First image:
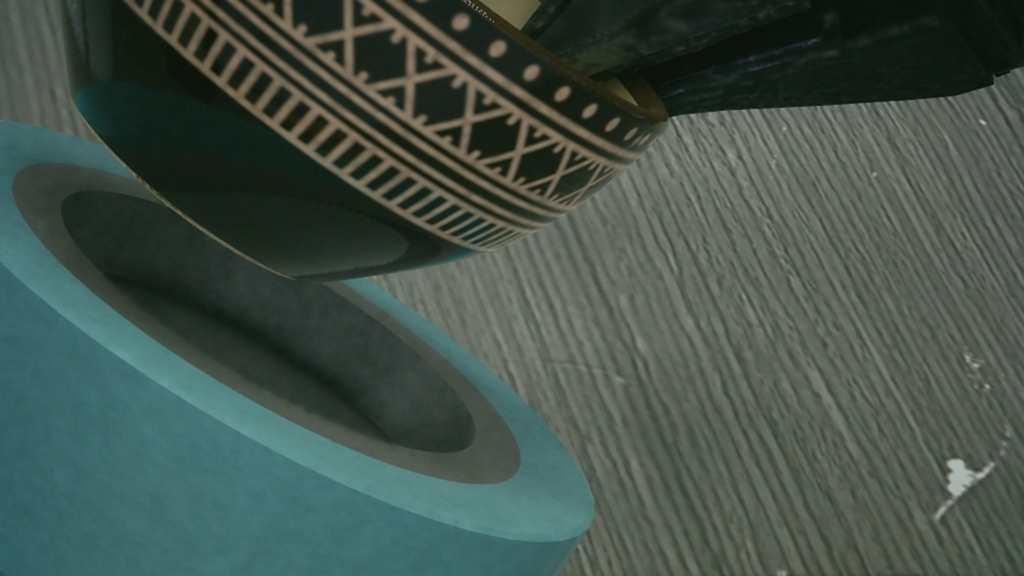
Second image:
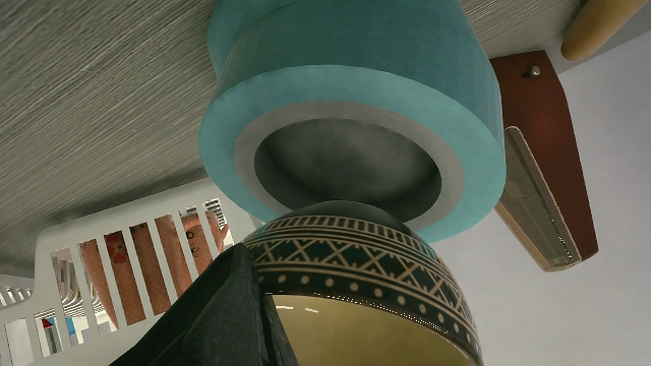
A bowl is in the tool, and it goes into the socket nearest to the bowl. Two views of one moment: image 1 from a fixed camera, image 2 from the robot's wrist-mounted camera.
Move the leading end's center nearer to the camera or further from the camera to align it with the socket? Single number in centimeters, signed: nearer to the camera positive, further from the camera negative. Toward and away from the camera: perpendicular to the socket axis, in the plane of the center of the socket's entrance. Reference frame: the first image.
-0.49
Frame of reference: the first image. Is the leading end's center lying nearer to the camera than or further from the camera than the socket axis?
Nearer
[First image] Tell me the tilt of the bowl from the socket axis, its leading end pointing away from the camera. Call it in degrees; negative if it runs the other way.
-1
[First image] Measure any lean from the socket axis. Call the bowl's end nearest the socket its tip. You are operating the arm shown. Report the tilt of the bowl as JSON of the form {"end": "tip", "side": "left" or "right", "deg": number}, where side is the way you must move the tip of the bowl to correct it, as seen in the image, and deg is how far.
{"end": "tip", "side": "right", "deg": 8}
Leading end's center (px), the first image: [195, 186]
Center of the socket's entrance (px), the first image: [272, 317]
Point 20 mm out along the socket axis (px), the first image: [329, 222]
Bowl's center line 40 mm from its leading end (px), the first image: [338, 4]
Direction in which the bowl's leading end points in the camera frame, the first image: [-0.62, 0.76, 0.17]
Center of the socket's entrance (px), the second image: [345, 181]
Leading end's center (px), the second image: [350, 236]
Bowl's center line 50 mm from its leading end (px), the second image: [333, 339]
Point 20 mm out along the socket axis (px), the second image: [339, 220]
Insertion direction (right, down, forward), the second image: [0.16, -0.82, 0.55]
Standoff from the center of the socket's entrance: 1.47 cm
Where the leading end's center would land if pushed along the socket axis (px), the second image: [354, 209]
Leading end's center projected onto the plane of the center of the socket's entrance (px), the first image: [154, 257]
